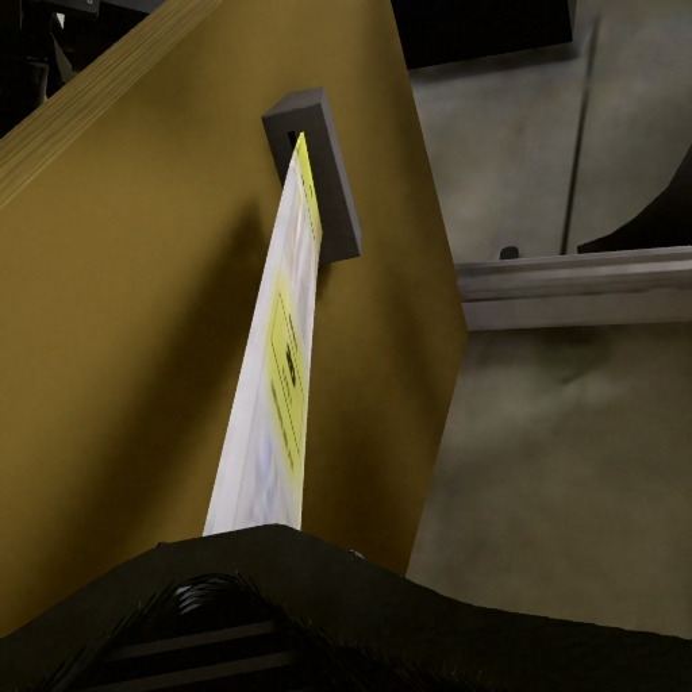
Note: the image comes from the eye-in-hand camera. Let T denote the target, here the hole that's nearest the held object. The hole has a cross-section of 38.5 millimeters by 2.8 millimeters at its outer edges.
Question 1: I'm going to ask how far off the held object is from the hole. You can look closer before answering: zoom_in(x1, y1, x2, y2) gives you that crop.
zoom_in(160, 0, 590, 430)
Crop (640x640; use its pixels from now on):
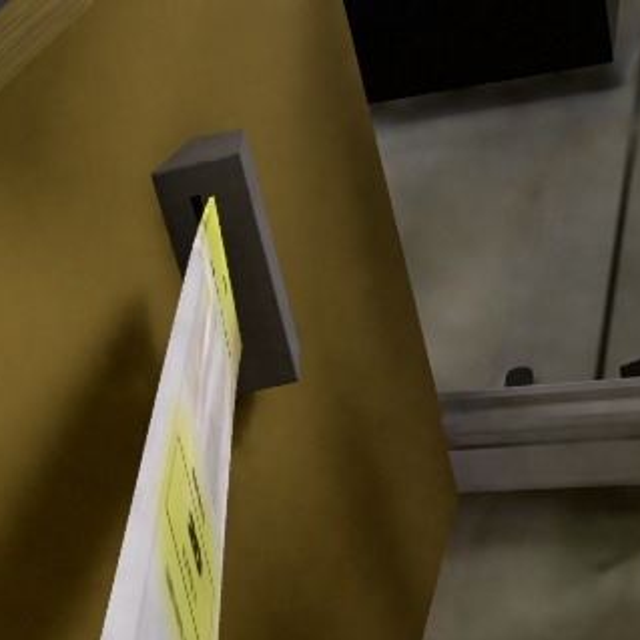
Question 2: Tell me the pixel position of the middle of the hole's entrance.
(215,267)
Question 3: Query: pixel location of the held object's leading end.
(226,274)
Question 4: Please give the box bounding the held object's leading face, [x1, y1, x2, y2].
[209, 197, 241, 346]
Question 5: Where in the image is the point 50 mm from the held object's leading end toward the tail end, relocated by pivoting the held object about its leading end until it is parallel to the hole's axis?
(211,360)
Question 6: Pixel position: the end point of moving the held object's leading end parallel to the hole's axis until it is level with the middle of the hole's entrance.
(231,244)
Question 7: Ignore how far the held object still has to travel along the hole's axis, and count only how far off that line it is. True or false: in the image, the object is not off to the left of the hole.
True
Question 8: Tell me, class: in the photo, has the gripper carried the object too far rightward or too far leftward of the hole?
It has carried it too far rightward.
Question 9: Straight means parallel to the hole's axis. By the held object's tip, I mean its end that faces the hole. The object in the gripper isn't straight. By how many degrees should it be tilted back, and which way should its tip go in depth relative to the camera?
7°, tip toward the camera
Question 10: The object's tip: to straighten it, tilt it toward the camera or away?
Toward, by 7°.
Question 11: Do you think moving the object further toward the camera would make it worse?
Yes
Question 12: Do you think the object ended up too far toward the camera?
Yes
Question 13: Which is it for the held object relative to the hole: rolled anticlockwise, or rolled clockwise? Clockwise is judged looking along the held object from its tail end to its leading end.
Clockwise
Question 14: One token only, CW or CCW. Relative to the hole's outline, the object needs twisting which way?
CCW
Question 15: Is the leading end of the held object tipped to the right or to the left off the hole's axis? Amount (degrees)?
Left, 1°
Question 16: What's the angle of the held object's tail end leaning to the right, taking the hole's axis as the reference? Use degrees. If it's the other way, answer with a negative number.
1
